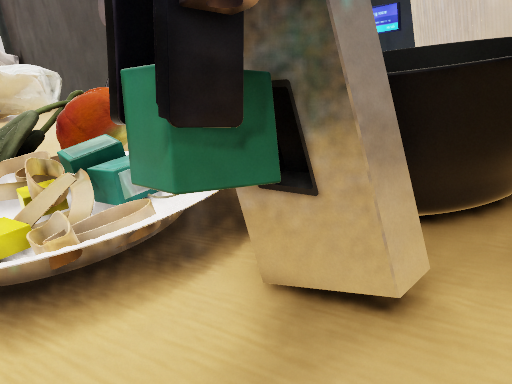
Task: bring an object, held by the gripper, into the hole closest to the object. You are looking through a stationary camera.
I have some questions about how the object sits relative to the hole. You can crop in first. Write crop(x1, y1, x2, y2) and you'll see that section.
crop(70, 0, 350, 280)
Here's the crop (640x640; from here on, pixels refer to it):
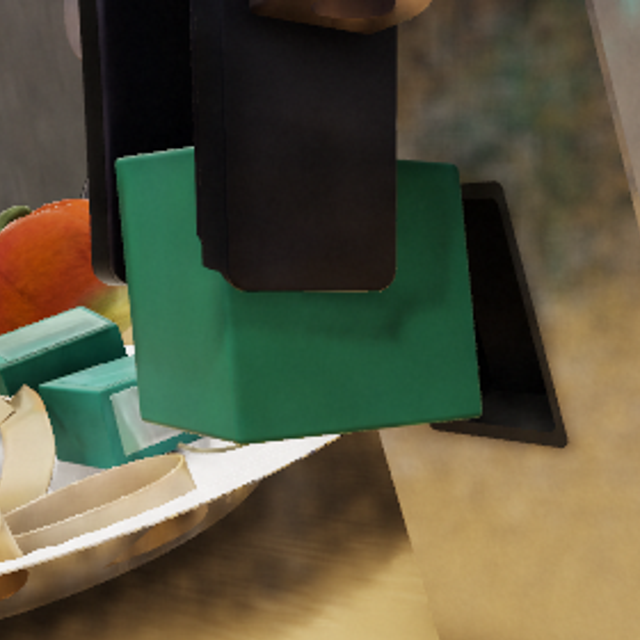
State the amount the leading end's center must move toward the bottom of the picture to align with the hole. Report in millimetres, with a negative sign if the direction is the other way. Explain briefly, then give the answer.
Leading end at (414, 289), hole at (462, 315)
Gap along the axis ≈ 10.7 mm
Pushed straight in, it lands at (468, 272)
Its miss has a component of 39.0 px toward the top of the picture
Scale that way ≈ 7.34 px/mm
Offset = 39.0 / 7.34 = 5.3 mm
Answer: +5.3
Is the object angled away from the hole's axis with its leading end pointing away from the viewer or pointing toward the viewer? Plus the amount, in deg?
Toward, 1°
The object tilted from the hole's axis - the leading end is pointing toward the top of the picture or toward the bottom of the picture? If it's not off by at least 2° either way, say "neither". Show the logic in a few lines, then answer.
Leading end at (414, 289)
30 mm back along its center line: (210, 284)
If it were straight, that would be at (227, 348)
The difference has a component of 66.3 px toward the top of the picture
At about 9.21 px/mm, that's 66.3 / 9.21 = 7.2 mm
Its back end leans asin(7.2 / 30) = 14° that way, so its leading end points toward the bottom of the picture
Answer: Down
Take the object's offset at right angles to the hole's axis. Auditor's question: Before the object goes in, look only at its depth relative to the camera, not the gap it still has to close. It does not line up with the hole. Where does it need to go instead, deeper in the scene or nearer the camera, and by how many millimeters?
Deeper in the scene, 3.5 mm
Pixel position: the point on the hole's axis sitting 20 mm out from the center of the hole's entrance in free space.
(358, 352)
